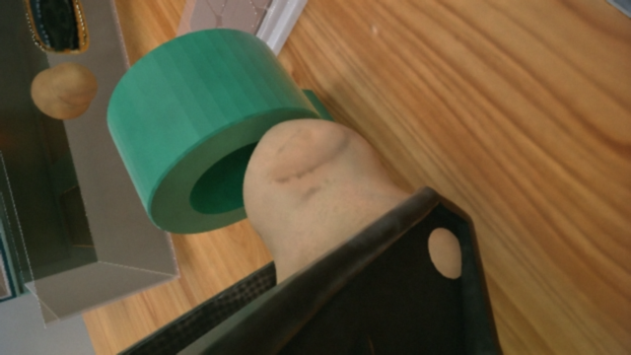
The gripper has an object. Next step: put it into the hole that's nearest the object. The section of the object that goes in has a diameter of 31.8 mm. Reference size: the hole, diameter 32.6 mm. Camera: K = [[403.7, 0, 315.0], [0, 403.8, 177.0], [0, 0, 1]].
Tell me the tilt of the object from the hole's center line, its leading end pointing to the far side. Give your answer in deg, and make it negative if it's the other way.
-1

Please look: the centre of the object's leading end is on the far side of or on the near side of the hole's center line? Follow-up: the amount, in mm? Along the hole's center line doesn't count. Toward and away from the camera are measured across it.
17 mm to the near side

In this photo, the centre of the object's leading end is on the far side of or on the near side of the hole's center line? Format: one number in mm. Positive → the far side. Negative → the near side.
-17
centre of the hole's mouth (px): (246, 178)
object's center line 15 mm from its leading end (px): (307, 178)
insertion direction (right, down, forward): [-0.52, -0.77, 0.37]
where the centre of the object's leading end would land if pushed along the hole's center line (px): (273, 125)
